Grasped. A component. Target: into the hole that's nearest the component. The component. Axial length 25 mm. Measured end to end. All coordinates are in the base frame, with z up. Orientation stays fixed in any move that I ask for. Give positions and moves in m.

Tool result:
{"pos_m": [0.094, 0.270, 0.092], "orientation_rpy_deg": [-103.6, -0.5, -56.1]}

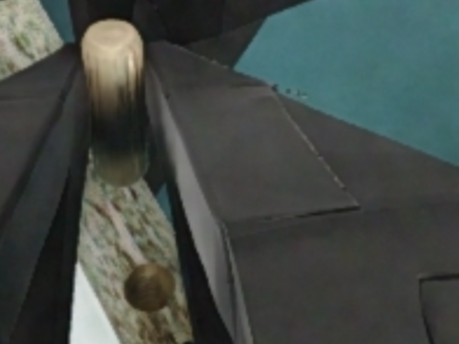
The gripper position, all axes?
[0.094, 0.270, 0.092]
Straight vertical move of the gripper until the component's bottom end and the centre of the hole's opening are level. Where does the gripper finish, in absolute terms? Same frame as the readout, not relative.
[0.094, 0.270, 0.074]
